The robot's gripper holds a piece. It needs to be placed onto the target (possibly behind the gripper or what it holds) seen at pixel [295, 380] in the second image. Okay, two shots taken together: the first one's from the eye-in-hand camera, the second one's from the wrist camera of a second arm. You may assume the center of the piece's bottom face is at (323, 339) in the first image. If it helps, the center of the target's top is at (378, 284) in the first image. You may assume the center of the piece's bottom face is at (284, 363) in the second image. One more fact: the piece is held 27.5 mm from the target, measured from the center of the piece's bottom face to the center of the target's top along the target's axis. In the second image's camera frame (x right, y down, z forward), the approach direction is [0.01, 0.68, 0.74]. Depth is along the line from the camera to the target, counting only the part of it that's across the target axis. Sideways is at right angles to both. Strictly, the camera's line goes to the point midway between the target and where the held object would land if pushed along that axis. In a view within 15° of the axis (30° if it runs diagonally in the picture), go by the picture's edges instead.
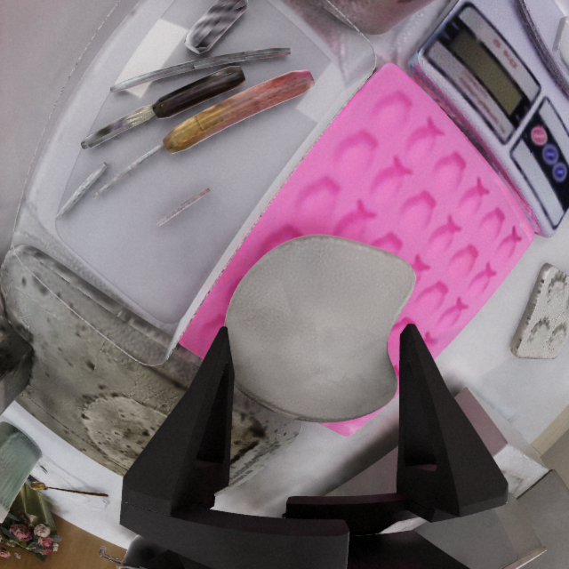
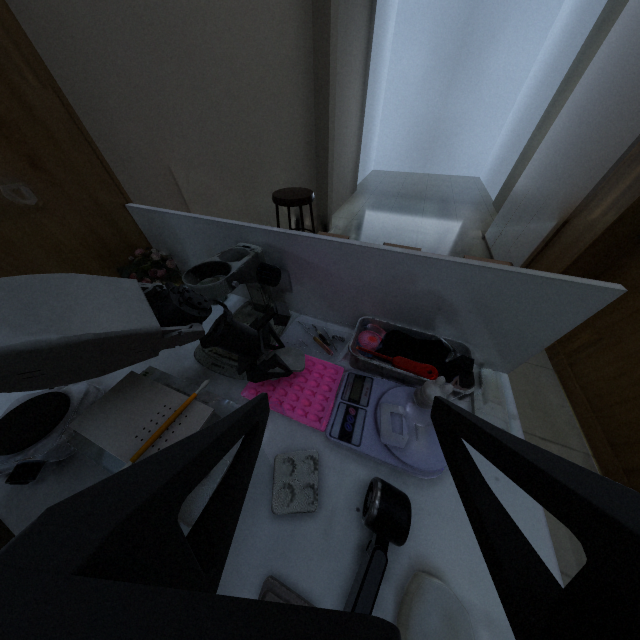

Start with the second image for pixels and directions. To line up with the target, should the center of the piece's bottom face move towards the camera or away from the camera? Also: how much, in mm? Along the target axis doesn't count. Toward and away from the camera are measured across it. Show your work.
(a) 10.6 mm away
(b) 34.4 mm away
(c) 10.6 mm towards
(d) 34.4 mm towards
The second image: leading end at (284, 363), target at (295, 380)
The first image: leading end at (323, 339), target at (378, 284)
Let g be the gap along the axis, d the offset away from the second image's camera, and s the offset to the right in the second image
s ≈ -12.6 mm
In the second image it looks 42.7 mm out along the axis: 0.44 g + 0.9 d + 0.03 s = 42.7
In the first image it looks 1.6 mm out along the axis: 0.5 g - 0.59 d - 0.64 s = 1.6
Solving: g = 27.6 mm, d = 34.4 mm
Final answer: d
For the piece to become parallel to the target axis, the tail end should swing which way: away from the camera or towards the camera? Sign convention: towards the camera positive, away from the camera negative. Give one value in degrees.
9
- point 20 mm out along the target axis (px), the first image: (392, 300)
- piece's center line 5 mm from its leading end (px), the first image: (324, 345)
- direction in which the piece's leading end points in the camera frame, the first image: [0.10, -0.39, 0.92]
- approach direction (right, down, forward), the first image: [-0.05, -0.37, 0.93]
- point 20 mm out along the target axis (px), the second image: (294, 376)
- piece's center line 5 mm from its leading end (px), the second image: (284, 362)
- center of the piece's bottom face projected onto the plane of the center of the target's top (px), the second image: (286, 369)
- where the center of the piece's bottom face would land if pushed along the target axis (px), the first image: (315, 311)
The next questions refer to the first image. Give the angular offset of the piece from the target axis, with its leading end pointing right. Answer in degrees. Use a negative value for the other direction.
8
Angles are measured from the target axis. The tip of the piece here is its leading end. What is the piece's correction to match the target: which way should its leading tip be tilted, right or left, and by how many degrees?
Left, 8 degrees
